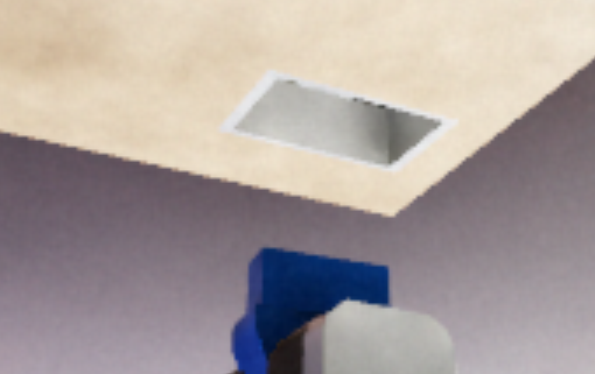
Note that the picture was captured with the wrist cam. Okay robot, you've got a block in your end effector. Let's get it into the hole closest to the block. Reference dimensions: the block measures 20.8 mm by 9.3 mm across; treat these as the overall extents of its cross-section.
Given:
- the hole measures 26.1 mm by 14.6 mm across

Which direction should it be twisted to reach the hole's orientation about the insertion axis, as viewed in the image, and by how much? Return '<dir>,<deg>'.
clockwise,7
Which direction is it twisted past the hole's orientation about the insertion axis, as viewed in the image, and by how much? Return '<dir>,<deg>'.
counterclockwise,7
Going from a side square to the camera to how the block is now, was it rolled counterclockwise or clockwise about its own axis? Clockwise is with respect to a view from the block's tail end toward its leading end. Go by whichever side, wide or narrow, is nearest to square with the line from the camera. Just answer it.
clockwise
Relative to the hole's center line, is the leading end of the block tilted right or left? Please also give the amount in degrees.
right, 1 degree
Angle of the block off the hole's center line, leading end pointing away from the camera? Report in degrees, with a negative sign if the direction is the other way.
0
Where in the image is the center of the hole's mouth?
(337, 125)
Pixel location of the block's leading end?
(318, 265)
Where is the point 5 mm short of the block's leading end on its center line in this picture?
(318, 300)
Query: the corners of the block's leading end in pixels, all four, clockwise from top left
(261, 246), (389, 266), (371, 283), (248, 264)
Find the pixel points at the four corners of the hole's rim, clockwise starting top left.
(274, 75), (444, 121), (391, 168), (232, 129)
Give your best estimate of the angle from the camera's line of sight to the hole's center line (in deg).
59 degrees
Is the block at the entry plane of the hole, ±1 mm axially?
no
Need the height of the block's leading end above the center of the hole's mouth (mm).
21.1 mm
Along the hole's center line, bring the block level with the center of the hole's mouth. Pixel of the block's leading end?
(316, 128)
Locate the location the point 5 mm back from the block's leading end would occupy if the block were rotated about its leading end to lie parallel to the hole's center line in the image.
(319, 300)
